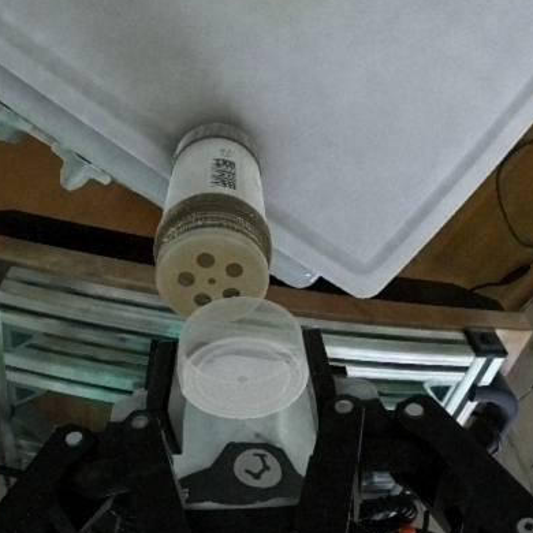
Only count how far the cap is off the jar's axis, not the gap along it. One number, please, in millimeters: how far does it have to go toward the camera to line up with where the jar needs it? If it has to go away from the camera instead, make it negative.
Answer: +22 mm
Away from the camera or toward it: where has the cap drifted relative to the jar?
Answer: Away from it
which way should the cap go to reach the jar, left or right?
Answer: left
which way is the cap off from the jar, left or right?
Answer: right
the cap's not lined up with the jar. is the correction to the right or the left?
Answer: to the left
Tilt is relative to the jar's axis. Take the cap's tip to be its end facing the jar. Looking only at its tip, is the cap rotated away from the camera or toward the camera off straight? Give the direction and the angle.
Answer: Toward the camera, 3°
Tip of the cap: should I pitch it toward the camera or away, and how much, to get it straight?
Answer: Away, 3°
